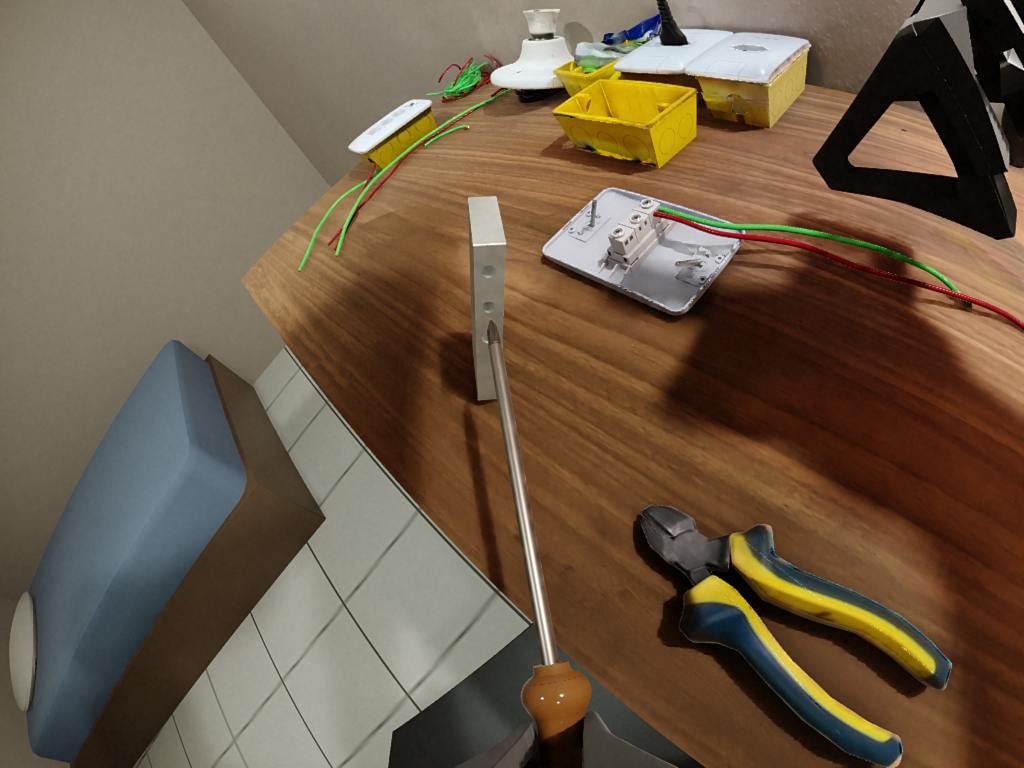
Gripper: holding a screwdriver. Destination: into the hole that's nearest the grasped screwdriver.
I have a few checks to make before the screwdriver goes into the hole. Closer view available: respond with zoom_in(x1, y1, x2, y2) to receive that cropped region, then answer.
zoom_in(440, 280, 540, 380)
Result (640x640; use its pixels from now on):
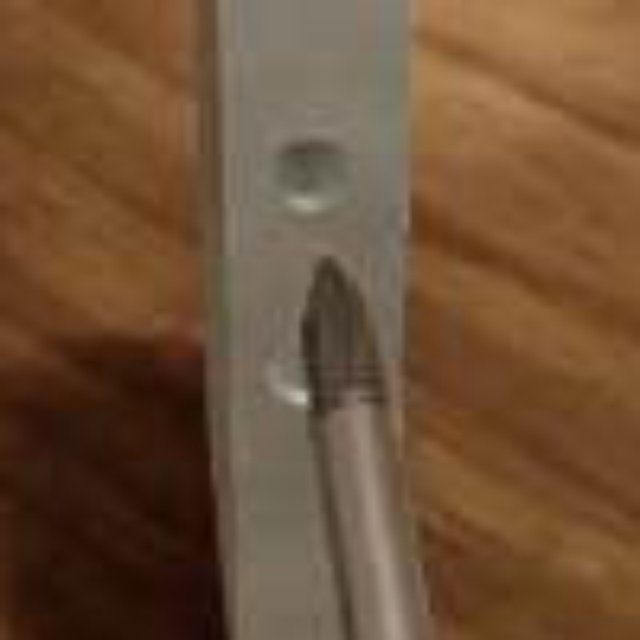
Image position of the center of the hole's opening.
[312, 174]
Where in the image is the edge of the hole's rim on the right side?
[359, 167]
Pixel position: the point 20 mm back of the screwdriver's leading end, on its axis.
[362, 490]
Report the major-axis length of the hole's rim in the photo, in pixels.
96 px
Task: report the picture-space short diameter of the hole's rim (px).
70 px
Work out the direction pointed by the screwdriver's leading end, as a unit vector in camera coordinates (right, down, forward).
[-0.16, -0.85, 0.50]
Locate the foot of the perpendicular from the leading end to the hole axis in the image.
[323, 259]
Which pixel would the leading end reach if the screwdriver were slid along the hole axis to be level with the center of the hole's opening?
[312, 173]
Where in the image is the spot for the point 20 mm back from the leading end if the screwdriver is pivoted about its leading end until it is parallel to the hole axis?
[352, 468]
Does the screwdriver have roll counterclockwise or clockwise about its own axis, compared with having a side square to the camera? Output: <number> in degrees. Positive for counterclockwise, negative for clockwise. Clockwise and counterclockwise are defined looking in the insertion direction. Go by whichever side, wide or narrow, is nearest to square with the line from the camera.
-14
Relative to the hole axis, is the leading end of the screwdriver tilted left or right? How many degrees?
left, 1 deg
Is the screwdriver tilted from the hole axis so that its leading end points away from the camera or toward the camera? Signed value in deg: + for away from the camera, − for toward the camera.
-8
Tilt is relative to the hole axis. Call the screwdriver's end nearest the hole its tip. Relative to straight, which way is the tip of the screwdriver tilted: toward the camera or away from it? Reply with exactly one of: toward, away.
toward
